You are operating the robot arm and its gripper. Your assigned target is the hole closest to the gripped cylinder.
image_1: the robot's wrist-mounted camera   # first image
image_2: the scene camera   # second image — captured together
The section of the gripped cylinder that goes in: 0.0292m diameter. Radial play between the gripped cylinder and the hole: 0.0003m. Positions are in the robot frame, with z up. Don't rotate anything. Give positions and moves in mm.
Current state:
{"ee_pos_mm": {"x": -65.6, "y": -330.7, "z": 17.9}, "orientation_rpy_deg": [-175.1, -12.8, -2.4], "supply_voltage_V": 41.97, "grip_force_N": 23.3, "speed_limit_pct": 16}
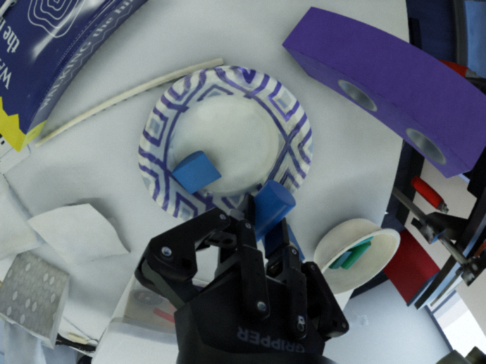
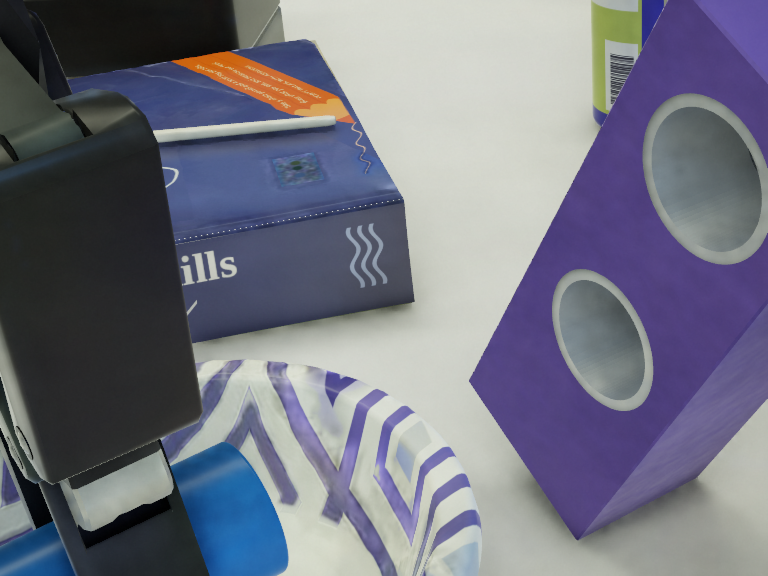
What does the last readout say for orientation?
[-175.1, -12.8, -2.4]
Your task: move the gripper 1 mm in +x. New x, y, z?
{"x": -64.6, "y": -330.7, "z": 17.9}
